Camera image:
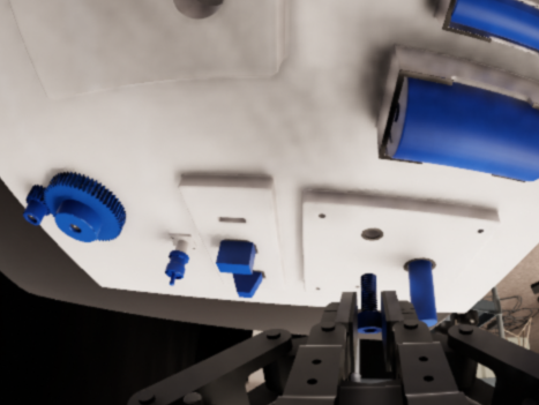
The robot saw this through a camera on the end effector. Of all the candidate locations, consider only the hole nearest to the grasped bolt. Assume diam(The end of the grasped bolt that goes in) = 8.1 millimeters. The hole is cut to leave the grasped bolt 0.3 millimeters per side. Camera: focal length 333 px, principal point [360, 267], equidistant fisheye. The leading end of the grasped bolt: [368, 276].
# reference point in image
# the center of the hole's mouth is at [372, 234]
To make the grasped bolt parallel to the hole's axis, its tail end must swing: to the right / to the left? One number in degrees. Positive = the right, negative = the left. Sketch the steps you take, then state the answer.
Leading end at [368, 276]
20 mm back along its center line: [369, 313]
If it were straight, that would be at [368, 313]
The difference has a component of 0.6 px to the right
At about 2.09 px/mm, that's 0.6 / 2.09 = 0.3 mm
Its tail end leans asin(0.3 / 20) = 1° that way, so its leading end points to the left
Answer: -1
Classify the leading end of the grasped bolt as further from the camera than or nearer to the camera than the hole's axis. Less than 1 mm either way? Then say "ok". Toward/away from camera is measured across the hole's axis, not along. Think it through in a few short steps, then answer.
Leading end at [368, 276], hole at [372, 234]
Gap along the axis ≈ 29.5 mm
Pushed straight in, it lands at [367, 228]
Its miss has a component of 6.3 px nearer to the camera
Scale that way ≈ 1.03 px/mm
Offset = 6.3 / 1.03 = 6.1 mm
Answer: Nearer
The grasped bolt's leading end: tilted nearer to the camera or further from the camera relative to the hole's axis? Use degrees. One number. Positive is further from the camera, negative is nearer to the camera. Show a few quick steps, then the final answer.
Leading end at [368, 276]
20 mm back along its center line: [369, 313]
If it were straight, that would be at [368, 313]
The difference has a component of 0.7 px further from the camera
At about 0.74 px/mm, that's 0.7 / 0.74 = 0.9 mm
Its tail end leans asin(0.9 / 20) = 3° that way, so its leading end points nearer to the camera
Answer: -3
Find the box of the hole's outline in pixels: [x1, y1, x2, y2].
[364, 230, 380, 238]
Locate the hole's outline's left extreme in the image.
[364, 234]
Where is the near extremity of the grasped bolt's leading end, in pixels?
[368, 272]
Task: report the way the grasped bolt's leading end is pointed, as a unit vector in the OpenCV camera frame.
[-0.01, -0.90, 0.44]
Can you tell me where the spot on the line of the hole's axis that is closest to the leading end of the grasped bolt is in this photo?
[373, 281]
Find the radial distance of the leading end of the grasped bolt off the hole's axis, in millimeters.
6.6
